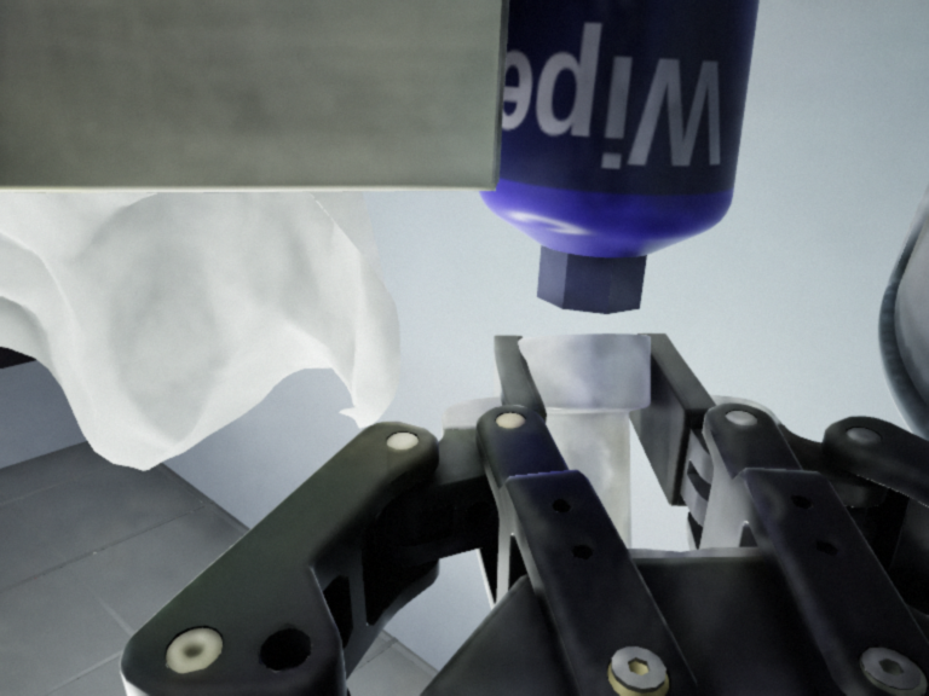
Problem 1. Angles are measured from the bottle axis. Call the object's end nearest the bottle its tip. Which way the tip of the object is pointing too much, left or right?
It points too much to the left.

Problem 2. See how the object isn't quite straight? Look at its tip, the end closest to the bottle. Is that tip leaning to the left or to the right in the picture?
Left

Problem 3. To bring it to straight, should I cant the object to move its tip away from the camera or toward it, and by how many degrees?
Tip toward the camera, 23°
